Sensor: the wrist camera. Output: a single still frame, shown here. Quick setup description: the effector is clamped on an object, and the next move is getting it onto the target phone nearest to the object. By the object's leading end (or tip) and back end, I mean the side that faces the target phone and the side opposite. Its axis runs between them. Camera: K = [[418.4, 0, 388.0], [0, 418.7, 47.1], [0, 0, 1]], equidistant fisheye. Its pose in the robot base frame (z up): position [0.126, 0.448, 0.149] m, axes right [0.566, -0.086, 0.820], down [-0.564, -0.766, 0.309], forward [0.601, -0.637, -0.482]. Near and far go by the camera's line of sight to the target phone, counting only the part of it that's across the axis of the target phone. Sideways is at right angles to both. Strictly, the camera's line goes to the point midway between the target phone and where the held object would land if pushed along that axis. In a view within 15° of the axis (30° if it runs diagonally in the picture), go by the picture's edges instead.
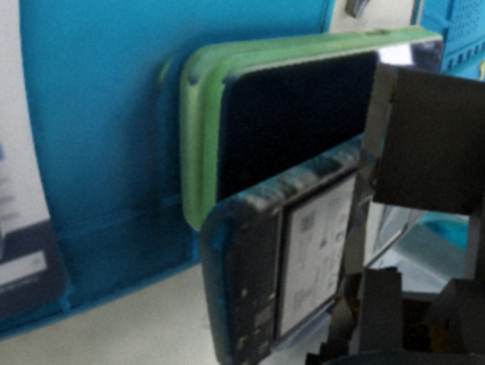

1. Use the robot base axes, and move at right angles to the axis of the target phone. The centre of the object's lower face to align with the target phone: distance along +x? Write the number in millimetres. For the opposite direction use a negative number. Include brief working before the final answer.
Move down in the image ≈ -28.6 mm, along [-0.90, -0.44, 0.00]
Move farther from the camera ≈ 16.6 mm, along [0.44, -0.90, 0.00]
x: -28.6 × -0.9 + 16.6 × 0.44 = 33.0 mm
=> +33.0
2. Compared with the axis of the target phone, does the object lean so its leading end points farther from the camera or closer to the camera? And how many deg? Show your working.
Leading end at (368, 198)
10 mm back along its center line: (388, 208)
If it were straight, that would be at (388, 209)
The difference has a component of 0.2 px farther from the camera
At about 0.84 px/mm, that's 0.2 / 0.84 = 0.2 mm
Its back end leans asin(0.2 / 10) = 1° that way, so its leading end points closer to the camera
=> 1 degree closer
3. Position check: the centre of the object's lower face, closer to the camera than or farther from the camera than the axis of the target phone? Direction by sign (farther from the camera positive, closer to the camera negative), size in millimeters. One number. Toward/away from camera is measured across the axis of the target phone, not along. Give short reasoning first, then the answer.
Leading end at (368, 198), target phone at (359, 121)
Gap along the axis ≈ 30.1 mm
Pushed straight on, it lands at (314, 166)
Its miss has a component of 17.6 px closer to the camera
Scale that way ≈ 1.06 px/mm
Offset = 17.6 / 1.06 = 16.6 mm
=> -16.6
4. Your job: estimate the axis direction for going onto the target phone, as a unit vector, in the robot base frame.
[0.00, 0.00, -1.00]
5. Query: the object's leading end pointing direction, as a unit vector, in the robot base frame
[-0.05, 0.00, -1.00]
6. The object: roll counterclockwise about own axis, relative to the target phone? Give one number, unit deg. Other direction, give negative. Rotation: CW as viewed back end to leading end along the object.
+1
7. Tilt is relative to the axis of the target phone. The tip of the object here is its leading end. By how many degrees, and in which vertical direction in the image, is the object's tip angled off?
2° down
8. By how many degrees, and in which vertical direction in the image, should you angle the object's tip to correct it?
2° up
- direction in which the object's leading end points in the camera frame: [-0.84, -0.28, 0.45]
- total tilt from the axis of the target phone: 3 degrees
